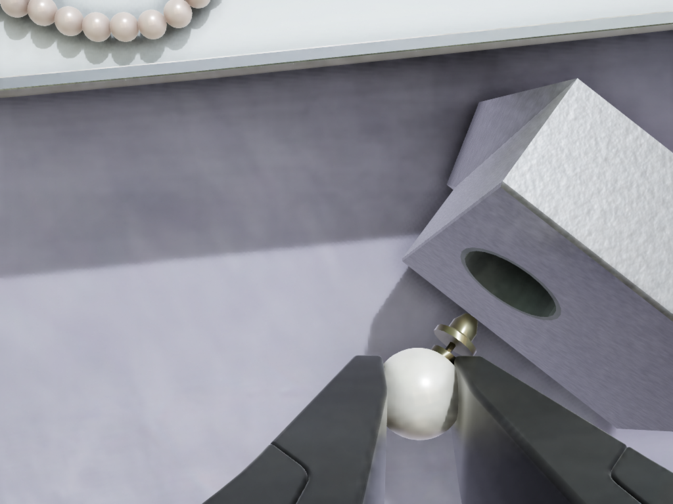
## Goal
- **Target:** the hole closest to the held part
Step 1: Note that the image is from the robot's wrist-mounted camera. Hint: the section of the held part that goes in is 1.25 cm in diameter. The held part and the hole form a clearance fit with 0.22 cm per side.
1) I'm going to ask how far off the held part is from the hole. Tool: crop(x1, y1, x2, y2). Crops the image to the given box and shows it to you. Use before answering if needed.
crop(273, 50, 673, 450)
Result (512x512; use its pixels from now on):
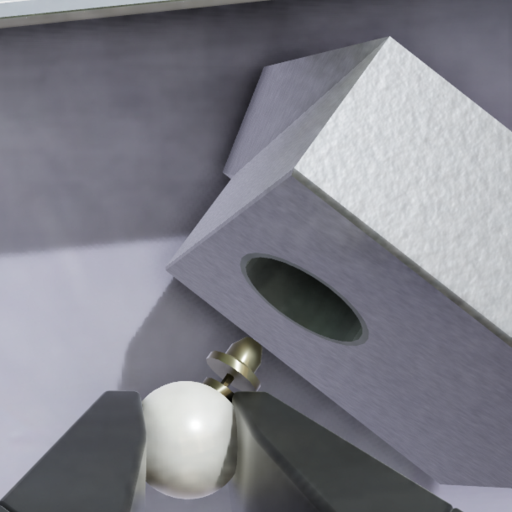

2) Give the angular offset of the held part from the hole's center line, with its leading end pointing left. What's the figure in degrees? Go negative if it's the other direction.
0

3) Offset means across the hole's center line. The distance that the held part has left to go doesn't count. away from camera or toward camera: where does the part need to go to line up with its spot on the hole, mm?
away from camera, 9.5 mm

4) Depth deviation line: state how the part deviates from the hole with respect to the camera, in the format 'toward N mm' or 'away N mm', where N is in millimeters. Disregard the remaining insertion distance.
toward 9.5 mm

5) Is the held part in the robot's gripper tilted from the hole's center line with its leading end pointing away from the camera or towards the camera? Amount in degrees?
1° away

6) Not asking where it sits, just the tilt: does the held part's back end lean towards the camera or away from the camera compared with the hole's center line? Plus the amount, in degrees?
1° towards
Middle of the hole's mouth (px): (302, 300)
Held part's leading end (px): (254, 341)
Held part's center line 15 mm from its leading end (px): (181, 446)
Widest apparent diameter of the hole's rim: 135 px
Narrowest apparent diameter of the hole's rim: 47 px
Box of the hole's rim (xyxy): [246, 257, 362, 341]
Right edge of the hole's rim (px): (359, 338)
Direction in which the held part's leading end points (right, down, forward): [0.60, -0.76, 0.27]
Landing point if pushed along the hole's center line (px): (305, 268)
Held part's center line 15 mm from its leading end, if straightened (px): (181, 447)
